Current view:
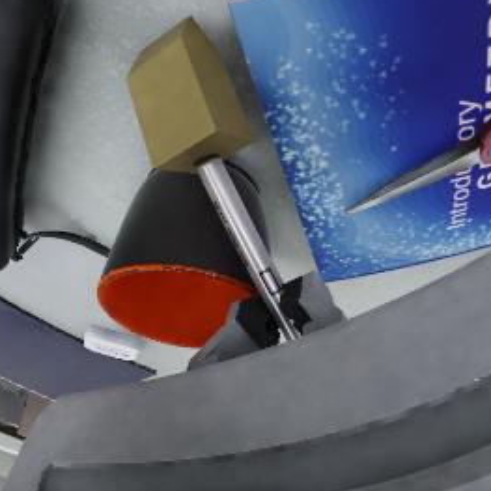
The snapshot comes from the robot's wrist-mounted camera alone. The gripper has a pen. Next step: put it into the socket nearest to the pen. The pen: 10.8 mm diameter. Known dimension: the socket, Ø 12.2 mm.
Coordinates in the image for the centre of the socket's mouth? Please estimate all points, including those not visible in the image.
[206, 160]
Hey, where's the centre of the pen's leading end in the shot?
[208, 162]
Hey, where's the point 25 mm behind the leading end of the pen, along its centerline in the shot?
[235, 217]
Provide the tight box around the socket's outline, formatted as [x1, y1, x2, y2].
[192, 153, 219, 166]
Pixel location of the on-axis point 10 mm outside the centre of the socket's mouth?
[214, 181]
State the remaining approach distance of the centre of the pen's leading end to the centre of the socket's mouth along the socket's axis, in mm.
3 mm
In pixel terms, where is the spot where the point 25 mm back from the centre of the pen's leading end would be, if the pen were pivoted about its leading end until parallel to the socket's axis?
[230, 218]
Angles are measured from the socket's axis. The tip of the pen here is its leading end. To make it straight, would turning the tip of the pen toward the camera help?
No
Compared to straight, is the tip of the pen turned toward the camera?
Yes
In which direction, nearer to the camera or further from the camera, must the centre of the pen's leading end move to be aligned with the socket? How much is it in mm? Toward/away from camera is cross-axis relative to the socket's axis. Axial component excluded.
Unclear from this view: probably between 0 mm and 12 mm further. I'd look again from closer, or from another side.
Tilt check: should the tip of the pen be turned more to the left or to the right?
right
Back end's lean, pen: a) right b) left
a
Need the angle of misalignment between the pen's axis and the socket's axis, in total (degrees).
11
